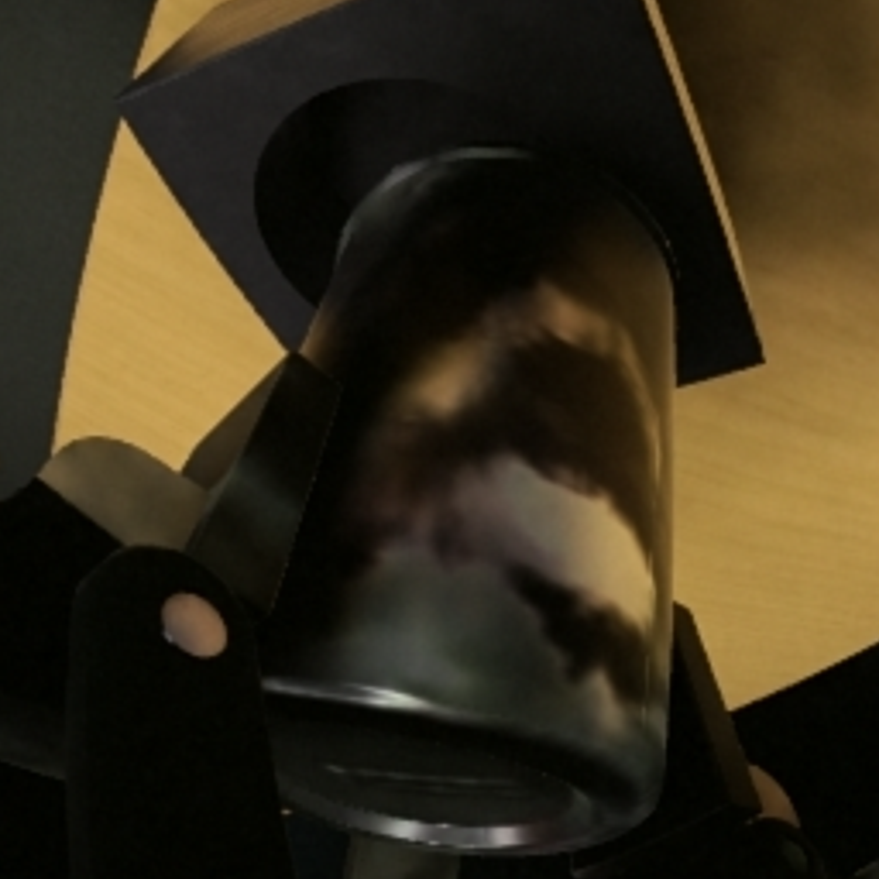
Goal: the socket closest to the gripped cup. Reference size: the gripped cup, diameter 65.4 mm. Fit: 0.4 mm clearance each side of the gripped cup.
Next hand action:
Tilt the gripped cup's tail end 3° right and 8° to the far side, pivoting on its leading end. Shift the gripped cup 18.7 mm left and 5.2 mm to the near side. Then guide it straight in.

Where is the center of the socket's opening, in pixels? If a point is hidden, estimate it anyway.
(416, 234)

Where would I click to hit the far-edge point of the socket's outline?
(399, 349)

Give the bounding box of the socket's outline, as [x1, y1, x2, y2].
[254, 79, 588, 354]

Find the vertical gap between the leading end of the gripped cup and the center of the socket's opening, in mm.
8.3 mm

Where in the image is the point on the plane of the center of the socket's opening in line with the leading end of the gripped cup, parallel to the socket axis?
(509, 274)
